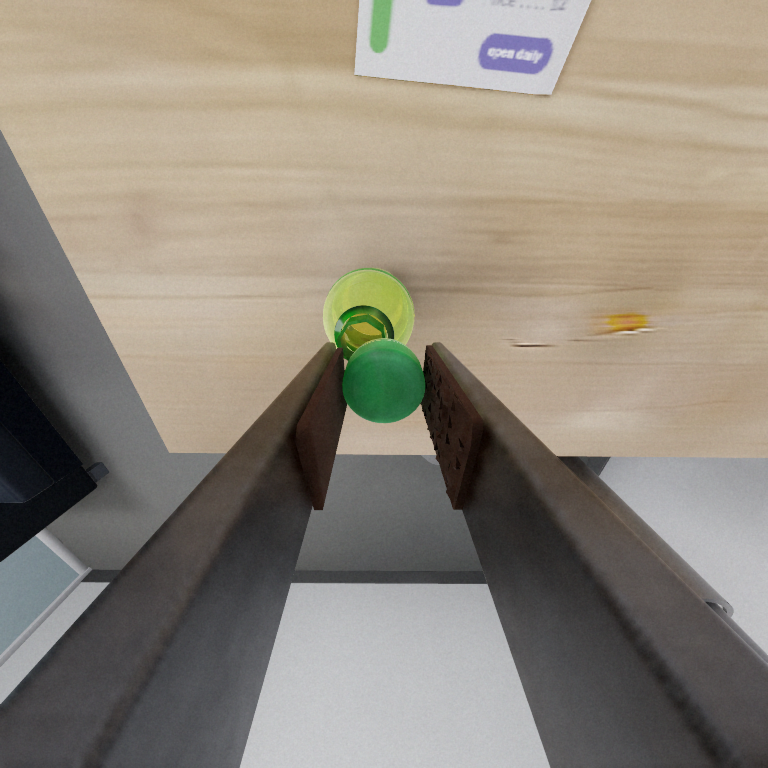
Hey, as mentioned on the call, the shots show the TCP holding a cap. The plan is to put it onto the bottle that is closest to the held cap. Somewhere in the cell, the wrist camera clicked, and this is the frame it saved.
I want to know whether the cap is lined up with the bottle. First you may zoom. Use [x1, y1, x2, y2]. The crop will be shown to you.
[320, 250, 480, 410]
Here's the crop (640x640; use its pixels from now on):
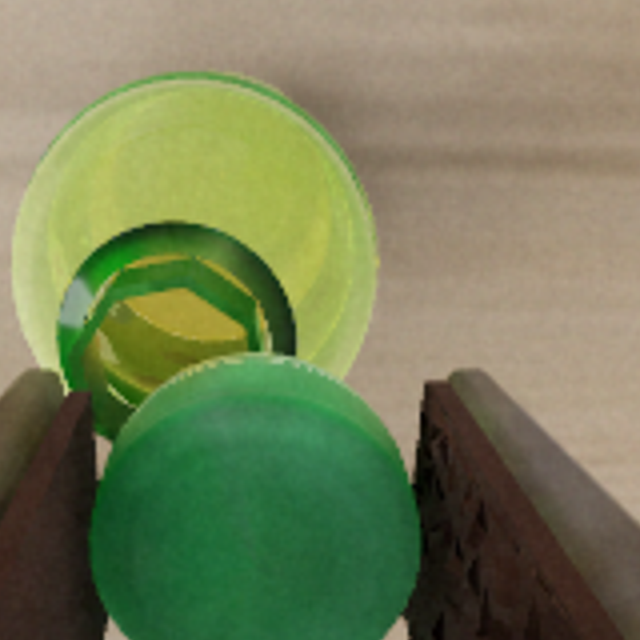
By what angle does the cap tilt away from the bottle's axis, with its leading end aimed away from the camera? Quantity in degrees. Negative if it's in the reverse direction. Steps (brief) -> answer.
Leading end at [254, 493]
10 mm back along its center line: [255, 537]
If it were straight, that would be at [254, 538]
The difference has a component of 1.6 px closer to the camera
At about 9.74 px/mm, that's 1.6 / 9.74 = 0.2 mm
Its rear end leans asin(0.2 / 10) = 1° that way, so its leading end points farther from the camera
Answer: 1
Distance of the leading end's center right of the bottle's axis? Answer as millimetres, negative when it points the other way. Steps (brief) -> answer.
Leading end at [254, 493], bottle at [169, 376]
Gap along the axis ≈ 23.6 mm
Pushed straight on, it lands at [254, 415]
Its miss has a component of 88.8 px right
Scale that way ≈ 8.16 px/mm
Offset = 88.8 / 8.16 = 10.9 mm
Answer: 10.9
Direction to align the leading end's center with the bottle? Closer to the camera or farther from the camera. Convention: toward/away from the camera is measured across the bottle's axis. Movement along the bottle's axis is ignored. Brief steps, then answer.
Leading end at [254, 493], bottle at [169, 376]
Gap along the axis ≈ 23.6 mm
Pushed straight on, it lands at [254, 415]
Its miss has a component of 26.8 px farther from the camera
Scale that way ≈ 7.8 px/mm
Offset = 26.8 / 7.8 = 3.4 mm
Answer: closer
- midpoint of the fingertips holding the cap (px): [254, 504]
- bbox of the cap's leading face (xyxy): [109, 352, 397, 617]
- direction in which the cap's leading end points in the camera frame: [-0.01, -0.44, 0.90]
